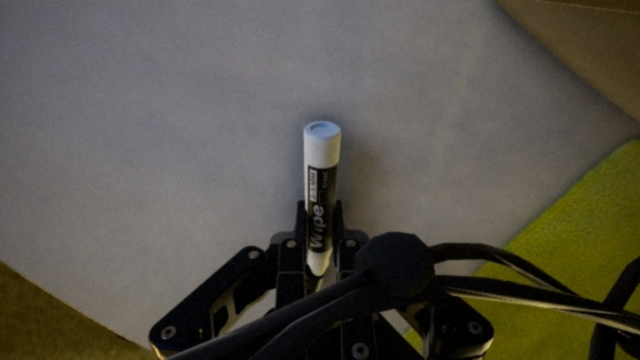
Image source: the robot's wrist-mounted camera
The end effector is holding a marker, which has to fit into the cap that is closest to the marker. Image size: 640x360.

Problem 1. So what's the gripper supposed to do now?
Swing the marker's back end 13° right and 10° away from the camera, pivoting on its leading end. Move the marker 2.5 mm left and 1.6 mm away from the camera. Then slide it straight in.
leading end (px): (318, 271)
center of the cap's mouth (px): (314, 271)
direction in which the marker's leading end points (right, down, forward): [-0.02, 0.81, 0.59]
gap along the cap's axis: 3.1 mm
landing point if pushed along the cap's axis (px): (316, 274)
